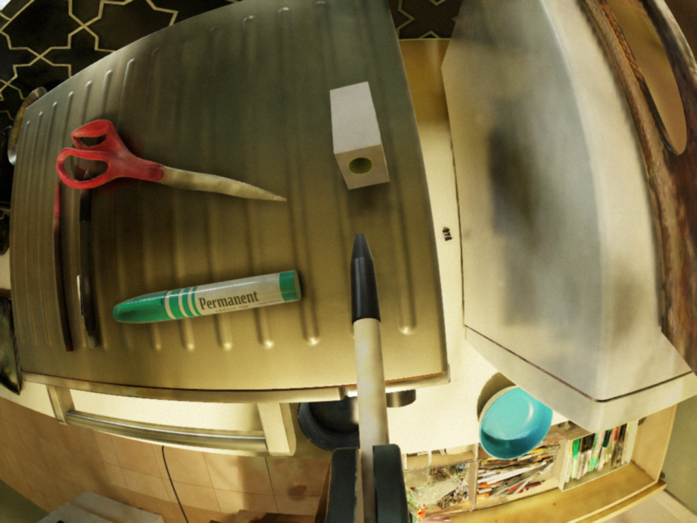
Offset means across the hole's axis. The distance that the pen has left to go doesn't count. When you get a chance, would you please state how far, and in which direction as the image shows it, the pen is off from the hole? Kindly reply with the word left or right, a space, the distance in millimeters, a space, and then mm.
left 3.4 mm

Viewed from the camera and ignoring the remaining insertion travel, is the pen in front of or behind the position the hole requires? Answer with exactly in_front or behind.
behind

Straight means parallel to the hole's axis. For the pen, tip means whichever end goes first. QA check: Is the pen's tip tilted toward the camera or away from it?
The tip is tilted 7° away from the camera.

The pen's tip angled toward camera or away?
away
